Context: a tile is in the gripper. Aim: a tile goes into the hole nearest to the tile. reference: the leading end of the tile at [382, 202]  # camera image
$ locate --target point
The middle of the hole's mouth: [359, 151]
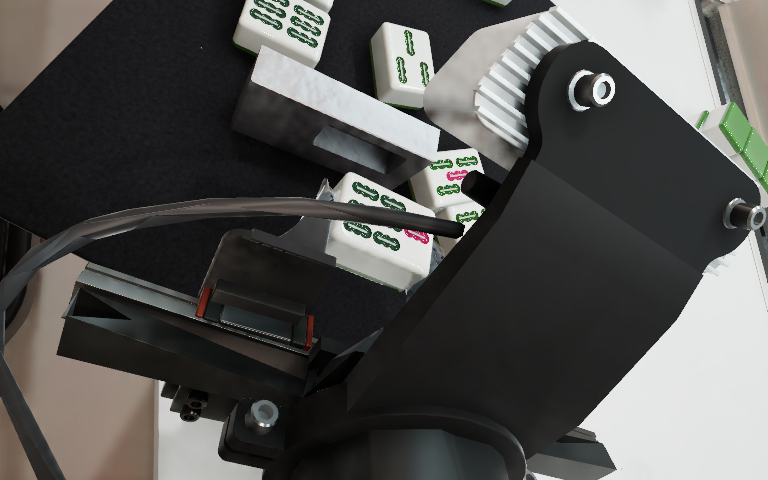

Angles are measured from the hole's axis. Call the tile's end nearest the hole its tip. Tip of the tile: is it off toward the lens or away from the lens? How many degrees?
Away from the lens, 12°
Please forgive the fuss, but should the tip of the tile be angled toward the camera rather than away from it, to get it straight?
Yes
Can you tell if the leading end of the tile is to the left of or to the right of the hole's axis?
Right
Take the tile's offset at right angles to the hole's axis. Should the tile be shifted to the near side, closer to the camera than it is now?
No
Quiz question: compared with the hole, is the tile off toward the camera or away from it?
Toward it
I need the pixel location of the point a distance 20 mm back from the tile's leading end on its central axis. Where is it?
[375, 240]
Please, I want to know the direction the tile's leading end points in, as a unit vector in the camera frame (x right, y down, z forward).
[0.15, -0.84, 0.52]
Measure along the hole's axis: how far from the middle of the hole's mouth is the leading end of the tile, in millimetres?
37.0 mm
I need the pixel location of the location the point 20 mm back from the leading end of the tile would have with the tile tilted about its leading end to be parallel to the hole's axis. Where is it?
[374, 244]
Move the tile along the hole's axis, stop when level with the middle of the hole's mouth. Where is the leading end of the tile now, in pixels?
[396, 130]
